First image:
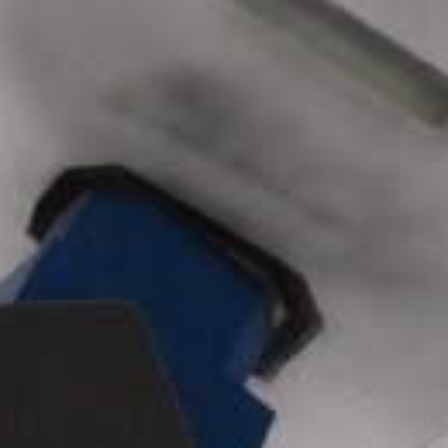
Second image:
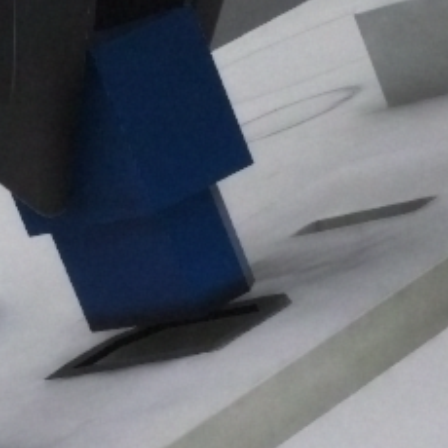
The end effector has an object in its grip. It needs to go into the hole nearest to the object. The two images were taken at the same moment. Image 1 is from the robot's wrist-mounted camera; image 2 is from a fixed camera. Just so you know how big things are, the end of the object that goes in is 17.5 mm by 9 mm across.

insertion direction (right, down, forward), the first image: [0.36, -0.71, 0.61]
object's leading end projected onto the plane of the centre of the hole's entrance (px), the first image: [185, 245]
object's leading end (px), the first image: [176, 262]
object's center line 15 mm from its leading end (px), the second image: [118, 149]
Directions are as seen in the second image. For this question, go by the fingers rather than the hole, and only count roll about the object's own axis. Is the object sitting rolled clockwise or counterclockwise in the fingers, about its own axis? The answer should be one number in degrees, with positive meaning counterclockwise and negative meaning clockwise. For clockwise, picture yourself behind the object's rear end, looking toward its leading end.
-3
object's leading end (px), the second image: [181, 305]
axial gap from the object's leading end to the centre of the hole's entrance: 1.8 mm
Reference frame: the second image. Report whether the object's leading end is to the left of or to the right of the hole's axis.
right
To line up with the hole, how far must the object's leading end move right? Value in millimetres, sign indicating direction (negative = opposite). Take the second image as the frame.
-1.5
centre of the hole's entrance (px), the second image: [175, 334]
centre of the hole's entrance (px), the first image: [177, 265]
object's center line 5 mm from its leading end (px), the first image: [151, 308]
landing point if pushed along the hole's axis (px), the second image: [189, 323]
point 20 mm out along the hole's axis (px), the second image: [90, 125]
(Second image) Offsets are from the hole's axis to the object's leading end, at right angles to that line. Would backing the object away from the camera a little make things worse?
Yes
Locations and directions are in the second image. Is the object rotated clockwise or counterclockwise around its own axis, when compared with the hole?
clockwise
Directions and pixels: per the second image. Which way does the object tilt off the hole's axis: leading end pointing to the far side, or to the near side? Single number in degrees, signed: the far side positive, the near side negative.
-1
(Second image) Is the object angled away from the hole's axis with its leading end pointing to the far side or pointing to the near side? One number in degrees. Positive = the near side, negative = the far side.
+1
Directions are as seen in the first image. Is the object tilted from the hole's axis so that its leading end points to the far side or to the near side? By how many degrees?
far side, 1°
